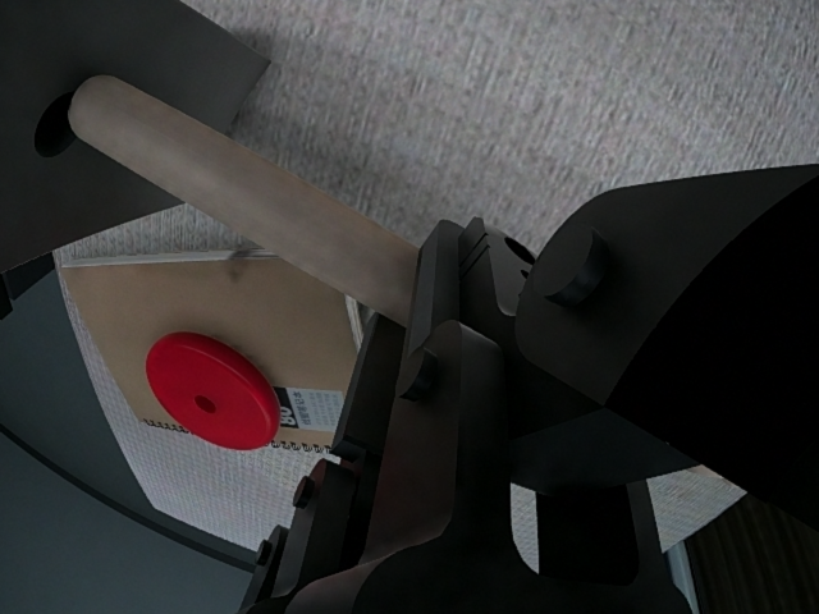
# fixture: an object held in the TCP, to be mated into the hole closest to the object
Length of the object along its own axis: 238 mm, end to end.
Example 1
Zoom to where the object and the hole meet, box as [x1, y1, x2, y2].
[40, 0, 310, 270]
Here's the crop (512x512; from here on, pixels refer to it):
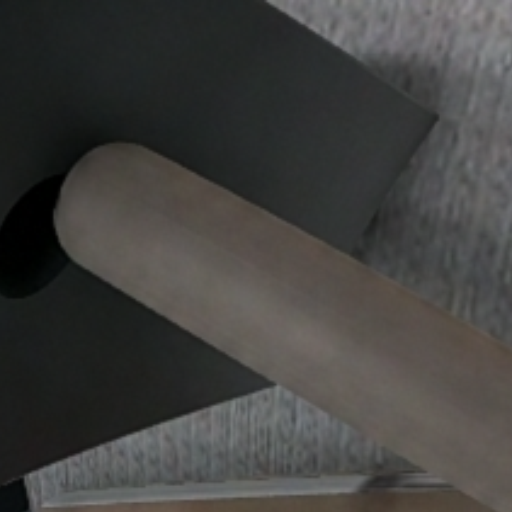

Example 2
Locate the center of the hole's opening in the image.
[41, 237]

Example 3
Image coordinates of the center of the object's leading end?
[85, 191]

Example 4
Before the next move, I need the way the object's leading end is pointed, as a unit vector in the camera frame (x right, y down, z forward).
[-0.85, -0.47, -0.22]

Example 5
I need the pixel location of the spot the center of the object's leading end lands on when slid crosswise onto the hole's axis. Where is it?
[48, 242]

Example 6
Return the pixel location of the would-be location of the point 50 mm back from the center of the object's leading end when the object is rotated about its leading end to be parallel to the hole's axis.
[398, 414]

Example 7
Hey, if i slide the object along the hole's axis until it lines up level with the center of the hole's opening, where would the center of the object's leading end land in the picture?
[78, 185]

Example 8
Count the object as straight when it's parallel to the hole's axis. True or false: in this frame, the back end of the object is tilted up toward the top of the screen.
True

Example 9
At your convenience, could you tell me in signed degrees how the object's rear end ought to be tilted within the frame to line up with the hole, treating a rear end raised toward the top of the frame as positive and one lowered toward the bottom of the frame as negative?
-6°

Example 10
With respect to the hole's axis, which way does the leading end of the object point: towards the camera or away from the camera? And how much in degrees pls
away, 2°
